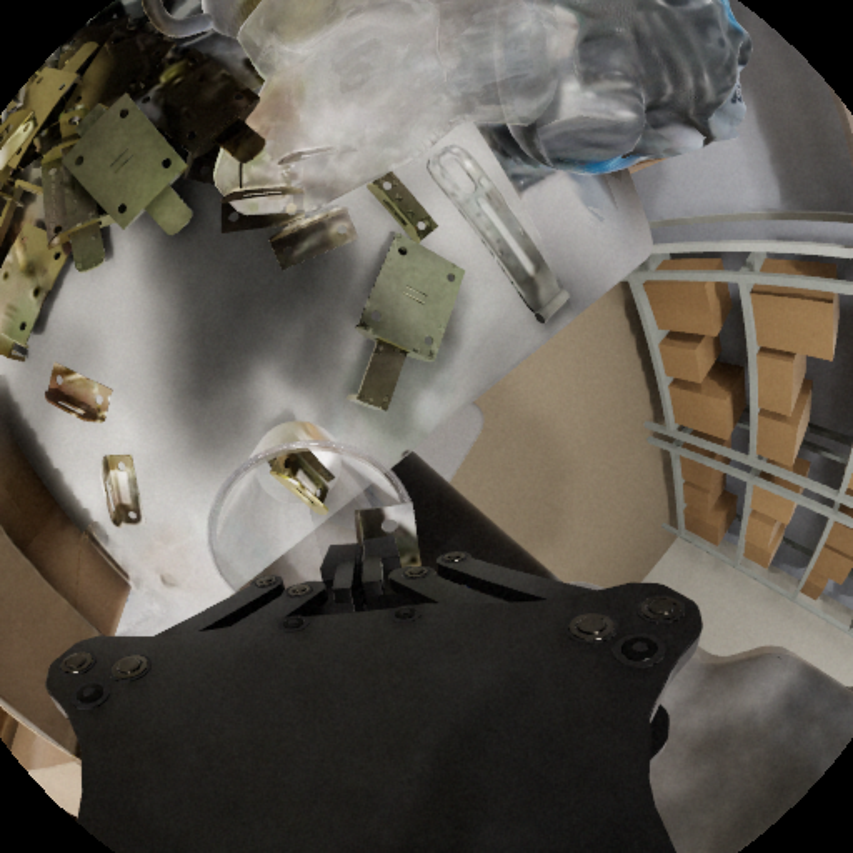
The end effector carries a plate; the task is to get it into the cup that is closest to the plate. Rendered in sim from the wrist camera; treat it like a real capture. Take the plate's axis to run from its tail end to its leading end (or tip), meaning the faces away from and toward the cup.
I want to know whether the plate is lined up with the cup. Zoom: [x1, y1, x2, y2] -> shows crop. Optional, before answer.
[140, 230, 600, 690]
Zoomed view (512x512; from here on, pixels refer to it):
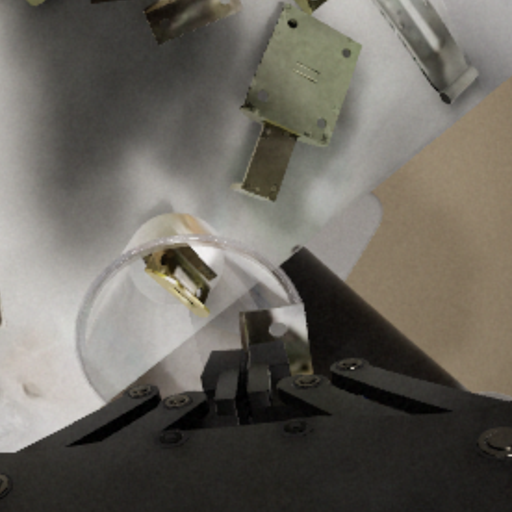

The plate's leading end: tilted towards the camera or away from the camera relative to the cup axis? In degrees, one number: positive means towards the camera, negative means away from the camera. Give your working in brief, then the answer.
Leading end at (282, 374)
10 mm back along its center line: (285, 392)
If it were straight, that would be at (294, 396)
The difference has a component of 5.9 px towards the camera
At about 2.82 px/mm, that's 5.9 / 2.82 = 2.1 mm
Its tail end leans asin(2.1 / 10) = 12° that way, so its leading end points away from the camera
=> -12

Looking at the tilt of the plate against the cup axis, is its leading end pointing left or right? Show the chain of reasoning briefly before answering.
Leading end at (282, 374)
10 mm back along its center line: (285, 392)
If it were straight, that would be at (294, 396)
The difference has a component of 7.9 px left
At about 3.93 px/mm, that's 7.9 / 3.93 = 2.0 mm
Its tail end leans asin(2.0 / 10) = 12° that way, so its leading end points right
=> right

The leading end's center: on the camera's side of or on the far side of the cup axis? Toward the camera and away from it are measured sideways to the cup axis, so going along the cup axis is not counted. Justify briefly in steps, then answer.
Leading end at (282, 374), cup at (194, 350)
Gap along the axis ≈ 15.6 mm
Pushed straight in, it lands at (266, 344)
Its miss has a component of 18.6 px away from the camera
Scale that way ≈ 2.76 px/mm
Offset = 18.6 / 2.76 = 6.7 mm
=> far side
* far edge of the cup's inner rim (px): (228, 424)
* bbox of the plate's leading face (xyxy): [239, 302, 320, 435]
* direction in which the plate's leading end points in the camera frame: [-0.15, -0.12, 0.98]
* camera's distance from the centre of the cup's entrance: 12.2 cm
